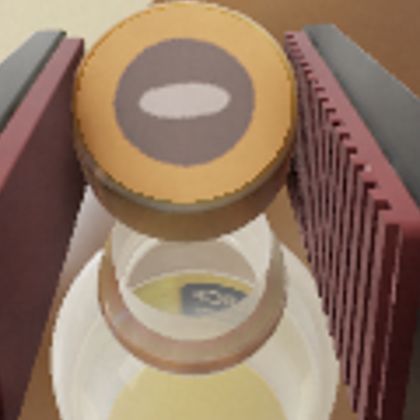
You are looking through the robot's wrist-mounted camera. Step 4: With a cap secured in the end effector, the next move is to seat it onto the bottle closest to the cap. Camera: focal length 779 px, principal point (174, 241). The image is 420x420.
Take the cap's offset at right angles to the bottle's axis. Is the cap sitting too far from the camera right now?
Yes

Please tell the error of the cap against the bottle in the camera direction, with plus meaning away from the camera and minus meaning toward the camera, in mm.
+10 mm

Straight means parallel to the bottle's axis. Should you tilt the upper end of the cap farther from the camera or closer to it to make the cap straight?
farther

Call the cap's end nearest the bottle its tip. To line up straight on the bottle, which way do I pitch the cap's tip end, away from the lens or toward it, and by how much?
Toward the lens, 10°

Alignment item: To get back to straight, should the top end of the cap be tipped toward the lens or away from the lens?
The top end should be tipped 10° away from the lens.
